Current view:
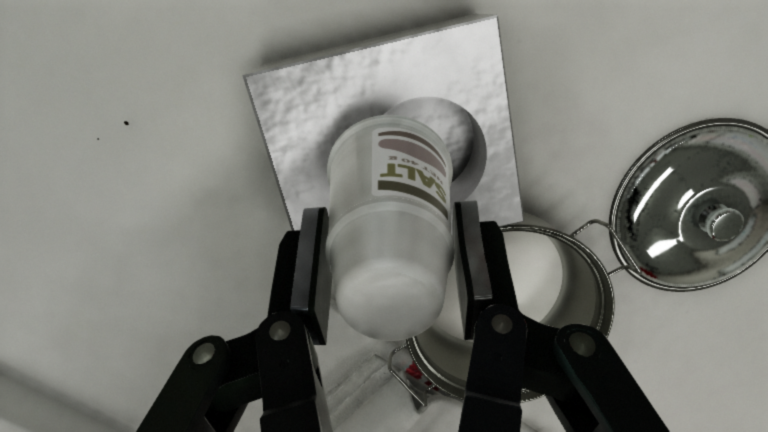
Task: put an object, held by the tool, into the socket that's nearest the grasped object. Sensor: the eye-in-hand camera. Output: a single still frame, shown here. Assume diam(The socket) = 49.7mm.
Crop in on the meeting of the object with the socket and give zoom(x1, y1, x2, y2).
zoom(250, 70, 590, 410)
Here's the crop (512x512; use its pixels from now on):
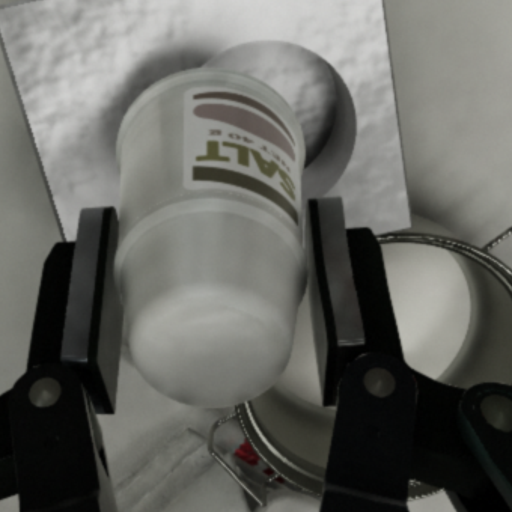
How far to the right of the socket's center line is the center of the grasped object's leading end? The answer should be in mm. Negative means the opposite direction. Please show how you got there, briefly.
Leading end at [210, 153], socket at [264, 133]
Gap along the axis ≈ 19.8 mm
Pushed straight in, it lands at [206, 131]
Its miss has a component of 55.0 px left
Scale that way ≈ 3.74 px/mm
Offset = 55.0 / 3.74 = 14.7 mm
Answer: -14.7
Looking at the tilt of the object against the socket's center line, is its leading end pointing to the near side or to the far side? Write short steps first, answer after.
Leading end at [210, 153]
50 mm back along its center line: [207, 285]
If it were straight, that would be at [222, 234]
The difference has a component of 48.3 px to the far side
At about 4.84 px/mm, that's 48.3 / 4.84 = 10.0 mm
Its tail end leans asin(10.0 / 50) = 12° that way, so its leading end points to the near side
Answer: Near side
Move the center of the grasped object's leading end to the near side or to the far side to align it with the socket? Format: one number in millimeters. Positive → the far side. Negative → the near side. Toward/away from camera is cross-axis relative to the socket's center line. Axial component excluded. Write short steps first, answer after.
Leading end at [210, 153], socket at [264, 133]
Gap along the axis ≈ 19.8 mm
Pushed straight in, it lands at [206, 131]
Its miss has a component of 18.2 px to the near side
Scale that way ≈ 3.59 px/mm
Offset = 18.2 / 3.59 = 5.1 mm
Answer: +5.1
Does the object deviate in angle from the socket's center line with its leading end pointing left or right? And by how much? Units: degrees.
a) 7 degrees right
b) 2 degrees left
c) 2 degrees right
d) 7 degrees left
a
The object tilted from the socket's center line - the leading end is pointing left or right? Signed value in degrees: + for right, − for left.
+7
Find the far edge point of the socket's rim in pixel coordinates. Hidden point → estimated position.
[286, 215]
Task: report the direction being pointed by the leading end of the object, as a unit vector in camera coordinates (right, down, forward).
[0.02, -0.57, 0.82]
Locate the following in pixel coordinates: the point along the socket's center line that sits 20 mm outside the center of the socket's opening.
[273, 156]
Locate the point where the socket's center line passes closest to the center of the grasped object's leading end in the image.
[273, 155]
